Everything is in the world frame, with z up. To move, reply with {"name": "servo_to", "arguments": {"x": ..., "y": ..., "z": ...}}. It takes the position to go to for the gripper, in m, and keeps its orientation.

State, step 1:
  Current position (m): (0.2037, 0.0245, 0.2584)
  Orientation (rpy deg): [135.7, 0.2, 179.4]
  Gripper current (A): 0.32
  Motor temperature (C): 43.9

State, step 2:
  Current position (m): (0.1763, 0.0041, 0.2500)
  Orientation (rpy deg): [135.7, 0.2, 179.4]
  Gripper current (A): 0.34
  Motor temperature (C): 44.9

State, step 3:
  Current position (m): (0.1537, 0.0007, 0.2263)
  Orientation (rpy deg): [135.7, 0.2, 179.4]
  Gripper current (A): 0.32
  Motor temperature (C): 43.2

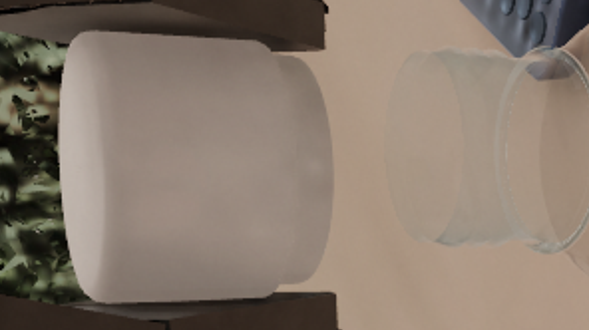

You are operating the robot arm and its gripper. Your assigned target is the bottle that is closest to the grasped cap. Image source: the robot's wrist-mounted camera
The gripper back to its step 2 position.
{"name": "servo_to", "arguments": {"x": 0.1763, "y": 0.0041, "z": 0.2500}}
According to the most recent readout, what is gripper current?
0.32 A
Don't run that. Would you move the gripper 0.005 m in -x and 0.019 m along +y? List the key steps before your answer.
Now at (0.1537, 0.0007, 0.2263)
Move by (-0.0050, 0.0190, 0.0000)
x: 0.1537 - 0.0050 = 0.1487
y: 0.0007 + 0.0190 = 0.0197
z: 0.2263 + 0.0000 = 0.2263
Answer: {"name": "servo_to", "arguments": {"x": 0.1487, "y": 0.0197, "z": 0.2263}}
